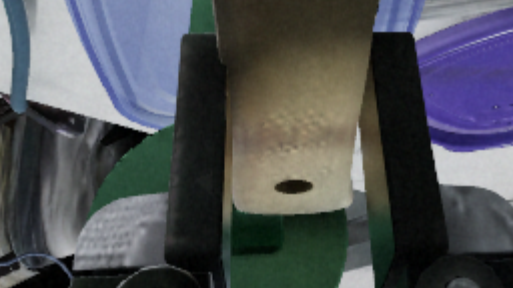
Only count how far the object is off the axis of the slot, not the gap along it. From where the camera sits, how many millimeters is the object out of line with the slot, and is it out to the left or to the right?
18.2 mm, to the right
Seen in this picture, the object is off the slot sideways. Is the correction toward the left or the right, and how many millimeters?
Toward the left, 18.2 mm
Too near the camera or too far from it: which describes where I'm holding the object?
Too far from it.
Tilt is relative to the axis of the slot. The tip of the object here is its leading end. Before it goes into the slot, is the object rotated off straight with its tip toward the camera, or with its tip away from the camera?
It's rotated with its tip toward the camera.
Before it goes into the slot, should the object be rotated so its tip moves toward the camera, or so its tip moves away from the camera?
It should be rotated so its tip moves away from the camera.
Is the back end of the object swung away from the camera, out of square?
Yes
